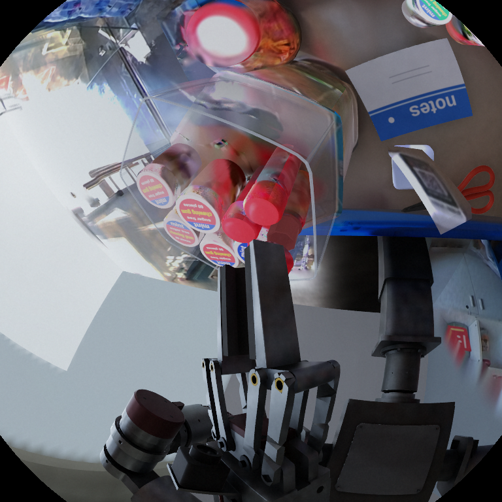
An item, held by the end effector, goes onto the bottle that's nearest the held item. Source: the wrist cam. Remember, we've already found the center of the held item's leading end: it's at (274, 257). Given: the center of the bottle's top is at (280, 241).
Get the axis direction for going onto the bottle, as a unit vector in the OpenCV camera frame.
[0.34, -0.76, 0.56]
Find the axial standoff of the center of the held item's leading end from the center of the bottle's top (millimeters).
17.1 mm
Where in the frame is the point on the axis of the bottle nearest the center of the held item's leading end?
(274, 259)
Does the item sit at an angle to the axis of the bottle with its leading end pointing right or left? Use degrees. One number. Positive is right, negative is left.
11
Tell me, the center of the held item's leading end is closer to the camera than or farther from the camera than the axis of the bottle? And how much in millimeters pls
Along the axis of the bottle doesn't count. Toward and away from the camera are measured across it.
Closer, 2.3 mm
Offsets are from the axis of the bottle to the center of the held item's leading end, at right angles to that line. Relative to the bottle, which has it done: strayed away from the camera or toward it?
toward
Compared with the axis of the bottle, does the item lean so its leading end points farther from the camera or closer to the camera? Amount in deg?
Farther, 7°
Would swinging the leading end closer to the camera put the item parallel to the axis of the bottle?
Yes
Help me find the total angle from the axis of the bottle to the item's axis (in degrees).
13°
